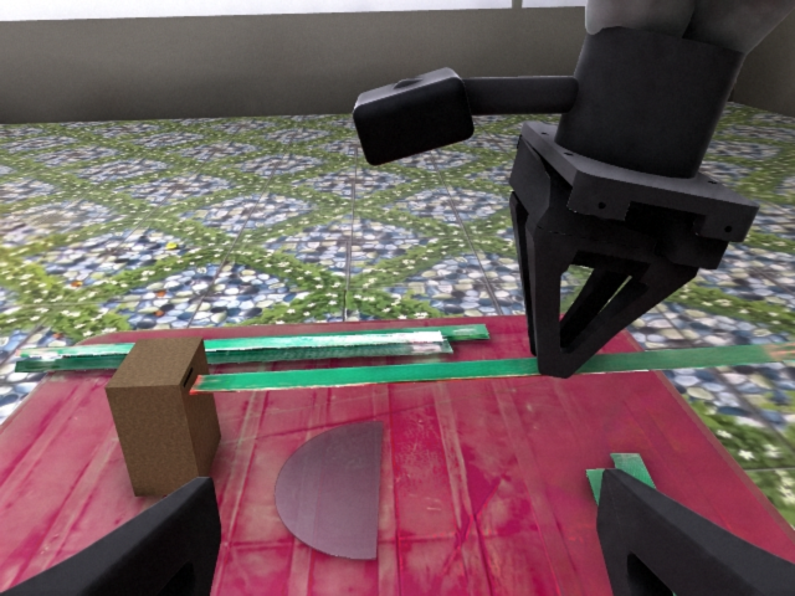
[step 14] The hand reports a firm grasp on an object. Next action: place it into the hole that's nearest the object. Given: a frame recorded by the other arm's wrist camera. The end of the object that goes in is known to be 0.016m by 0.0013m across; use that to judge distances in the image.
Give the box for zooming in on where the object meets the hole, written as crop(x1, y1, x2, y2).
crop(180, 340, 320, 480)
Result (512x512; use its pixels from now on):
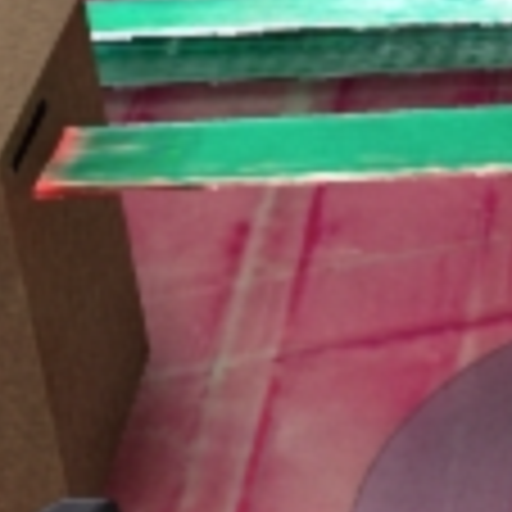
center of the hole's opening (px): x=29, y=134
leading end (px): x=49, y=162
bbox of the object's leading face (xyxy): [31, 128, 67, 196]
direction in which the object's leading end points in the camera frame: [-1.00, 0.06, 0.03]
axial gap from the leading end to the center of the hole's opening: 2.5 mm
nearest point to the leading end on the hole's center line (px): x=48, y=133
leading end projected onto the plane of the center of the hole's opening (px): x=31, y=162
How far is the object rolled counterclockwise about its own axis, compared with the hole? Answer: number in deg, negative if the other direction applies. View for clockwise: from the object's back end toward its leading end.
0
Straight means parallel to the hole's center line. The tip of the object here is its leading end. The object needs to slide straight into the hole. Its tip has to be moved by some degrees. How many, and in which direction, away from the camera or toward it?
4 degrees, toward the camera.
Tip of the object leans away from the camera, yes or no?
Yes
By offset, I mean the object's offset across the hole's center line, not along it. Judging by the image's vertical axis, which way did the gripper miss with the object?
Down
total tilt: 4 degrees
